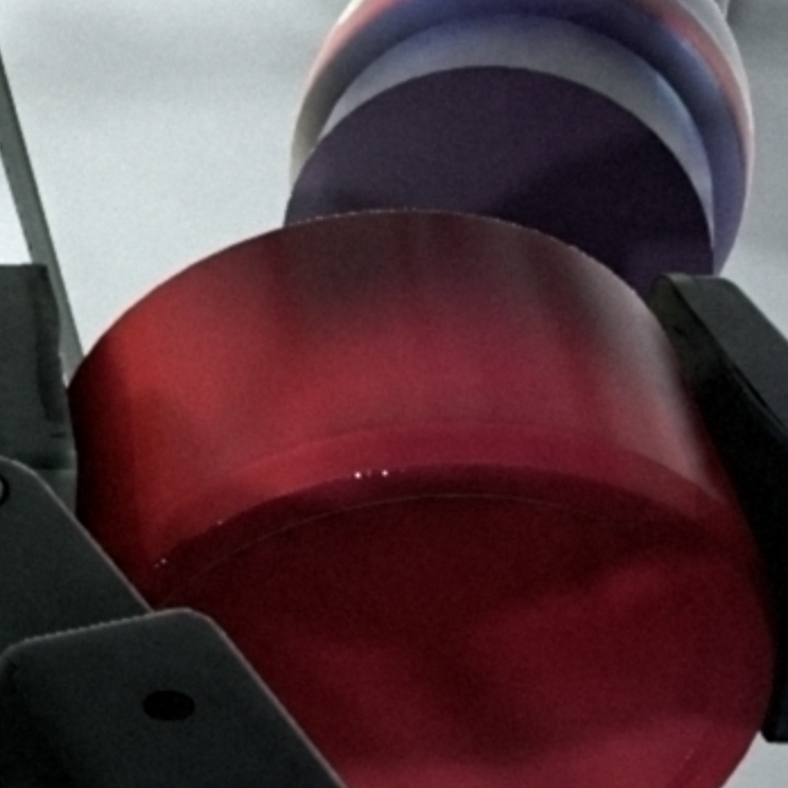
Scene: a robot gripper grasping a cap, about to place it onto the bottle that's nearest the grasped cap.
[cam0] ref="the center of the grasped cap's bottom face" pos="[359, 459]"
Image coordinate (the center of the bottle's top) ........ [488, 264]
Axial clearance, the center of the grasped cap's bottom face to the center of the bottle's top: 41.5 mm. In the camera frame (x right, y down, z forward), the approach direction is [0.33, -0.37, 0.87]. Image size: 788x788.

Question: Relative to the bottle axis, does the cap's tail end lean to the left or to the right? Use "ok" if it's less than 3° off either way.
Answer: right
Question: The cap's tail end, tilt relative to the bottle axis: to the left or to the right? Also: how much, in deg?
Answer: right, 19°
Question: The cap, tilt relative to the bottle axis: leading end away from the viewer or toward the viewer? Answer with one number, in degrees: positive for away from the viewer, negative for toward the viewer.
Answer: -10
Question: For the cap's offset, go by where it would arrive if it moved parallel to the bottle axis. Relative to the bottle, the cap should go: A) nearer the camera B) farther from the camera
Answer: A
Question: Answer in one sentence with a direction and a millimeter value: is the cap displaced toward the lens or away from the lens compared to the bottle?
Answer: It is displaced 1.9 mm away from the lens.
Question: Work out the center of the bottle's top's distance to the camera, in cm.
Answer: 20.0 cm
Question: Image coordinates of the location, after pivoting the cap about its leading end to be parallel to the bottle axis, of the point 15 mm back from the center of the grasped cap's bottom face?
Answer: [329, 553]
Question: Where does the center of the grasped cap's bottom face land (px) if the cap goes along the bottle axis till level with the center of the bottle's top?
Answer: [422, 264]
